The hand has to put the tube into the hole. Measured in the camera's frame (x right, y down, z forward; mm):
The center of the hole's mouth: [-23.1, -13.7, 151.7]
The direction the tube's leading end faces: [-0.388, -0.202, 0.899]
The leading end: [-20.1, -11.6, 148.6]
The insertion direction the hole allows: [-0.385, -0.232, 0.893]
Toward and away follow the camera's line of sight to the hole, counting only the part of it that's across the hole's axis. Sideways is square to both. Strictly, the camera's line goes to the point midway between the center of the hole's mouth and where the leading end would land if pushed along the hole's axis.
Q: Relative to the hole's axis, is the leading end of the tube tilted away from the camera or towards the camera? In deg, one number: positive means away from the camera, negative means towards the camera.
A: 1
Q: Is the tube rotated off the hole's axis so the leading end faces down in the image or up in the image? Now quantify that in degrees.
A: down, 2 deg
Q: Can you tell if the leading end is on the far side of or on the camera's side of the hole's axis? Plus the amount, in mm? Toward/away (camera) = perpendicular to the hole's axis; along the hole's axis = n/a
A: far side, 1.9 mm
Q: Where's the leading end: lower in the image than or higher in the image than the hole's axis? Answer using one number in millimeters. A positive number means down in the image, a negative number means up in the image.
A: 0.3
